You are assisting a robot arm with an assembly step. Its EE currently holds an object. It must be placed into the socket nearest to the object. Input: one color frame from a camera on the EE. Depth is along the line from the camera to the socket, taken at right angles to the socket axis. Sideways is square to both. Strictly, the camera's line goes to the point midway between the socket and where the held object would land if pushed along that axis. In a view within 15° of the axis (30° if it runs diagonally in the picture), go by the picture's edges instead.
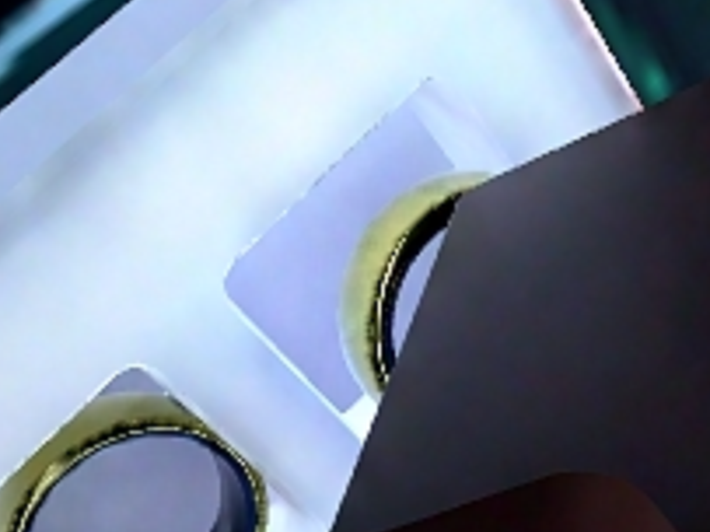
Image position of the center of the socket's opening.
[417, 277]

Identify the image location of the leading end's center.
[460, 299]

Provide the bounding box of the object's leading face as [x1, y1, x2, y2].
[335, 167, 573, 426]

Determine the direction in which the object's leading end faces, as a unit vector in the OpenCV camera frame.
[-0.55, -0.23, 0.81]

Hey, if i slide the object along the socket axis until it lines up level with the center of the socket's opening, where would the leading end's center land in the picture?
[421, 278]

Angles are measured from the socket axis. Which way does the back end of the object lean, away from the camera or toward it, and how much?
Toward the camera, 4.9 degrees.

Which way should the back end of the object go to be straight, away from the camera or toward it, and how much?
Away from the camera, 4.9 degrees.

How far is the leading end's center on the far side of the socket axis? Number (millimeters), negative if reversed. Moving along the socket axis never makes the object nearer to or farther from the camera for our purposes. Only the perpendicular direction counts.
0.4
